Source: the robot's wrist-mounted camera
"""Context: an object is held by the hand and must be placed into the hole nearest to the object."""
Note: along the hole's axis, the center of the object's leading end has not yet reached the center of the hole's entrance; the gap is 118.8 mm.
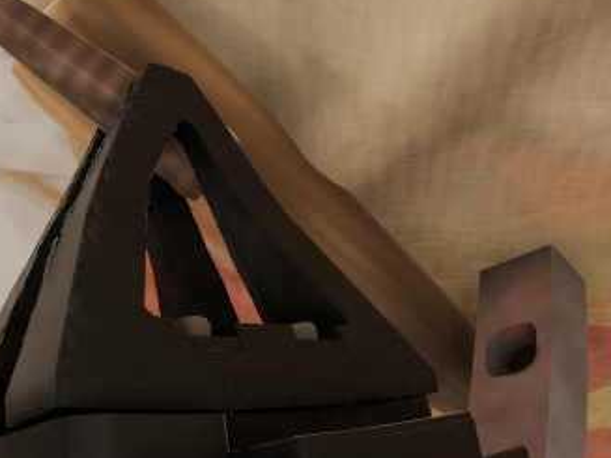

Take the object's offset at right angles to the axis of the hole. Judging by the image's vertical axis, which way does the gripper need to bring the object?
Up

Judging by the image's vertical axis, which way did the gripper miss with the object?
Down

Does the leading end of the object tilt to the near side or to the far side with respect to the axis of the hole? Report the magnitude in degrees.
10° to the near side

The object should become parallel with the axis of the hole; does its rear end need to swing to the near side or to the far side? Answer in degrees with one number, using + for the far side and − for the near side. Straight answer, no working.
-10

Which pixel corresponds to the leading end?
(215, 169)

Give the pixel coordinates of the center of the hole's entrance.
(510, 349)

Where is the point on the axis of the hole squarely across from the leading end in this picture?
(244, 133)

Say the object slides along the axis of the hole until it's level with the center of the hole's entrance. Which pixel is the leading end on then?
(490, 377)
